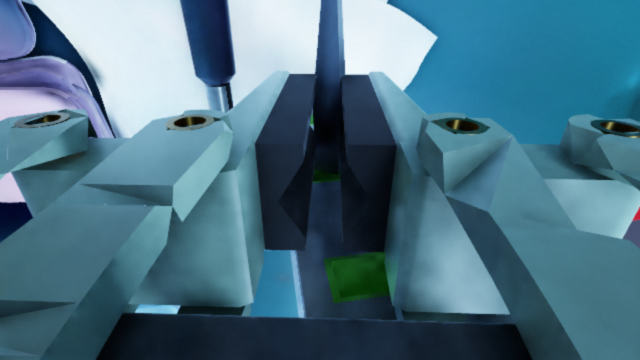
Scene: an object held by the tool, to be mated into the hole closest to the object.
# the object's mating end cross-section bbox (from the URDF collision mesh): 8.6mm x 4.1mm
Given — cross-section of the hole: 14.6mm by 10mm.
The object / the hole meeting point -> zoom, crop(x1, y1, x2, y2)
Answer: crop(260, 60, 420, 220)
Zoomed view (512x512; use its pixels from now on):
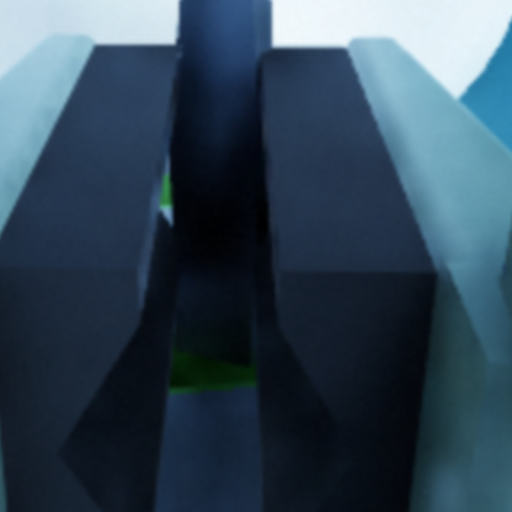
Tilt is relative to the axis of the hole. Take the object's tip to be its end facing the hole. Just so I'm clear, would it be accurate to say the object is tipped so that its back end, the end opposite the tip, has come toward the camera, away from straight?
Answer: No
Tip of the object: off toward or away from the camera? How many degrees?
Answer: Toward, 5°
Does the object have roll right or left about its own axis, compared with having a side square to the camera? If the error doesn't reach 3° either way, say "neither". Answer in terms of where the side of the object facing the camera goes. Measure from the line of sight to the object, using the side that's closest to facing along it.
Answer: left
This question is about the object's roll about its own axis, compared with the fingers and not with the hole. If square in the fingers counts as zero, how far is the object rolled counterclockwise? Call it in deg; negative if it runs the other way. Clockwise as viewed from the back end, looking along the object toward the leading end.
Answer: -26
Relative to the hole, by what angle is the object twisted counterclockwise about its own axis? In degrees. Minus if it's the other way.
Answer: -37
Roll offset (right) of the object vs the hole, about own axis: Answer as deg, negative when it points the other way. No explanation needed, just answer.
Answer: -37
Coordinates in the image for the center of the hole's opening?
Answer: (227, 355)
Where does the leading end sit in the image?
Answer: (221, 351)
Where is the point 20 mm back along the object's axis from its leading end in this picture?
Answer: (224, 152)
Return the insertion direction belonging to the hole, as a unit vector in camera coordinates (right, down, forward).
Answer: [0.01, 0.85, 0.53]
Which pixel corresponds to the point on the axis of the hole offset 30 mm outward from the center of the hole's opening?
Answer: (230, 52)
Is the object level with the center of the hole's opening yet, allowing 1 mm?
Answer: yes
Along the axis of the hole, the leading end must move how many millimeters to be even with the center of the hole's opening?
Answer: 0.7 mm
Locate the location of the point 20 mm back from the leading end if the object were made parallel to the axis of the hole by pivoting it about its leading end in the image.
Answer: (223, 158)
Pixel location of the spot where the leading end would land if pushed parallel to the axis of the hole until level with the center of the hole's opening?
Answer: (221, 358)
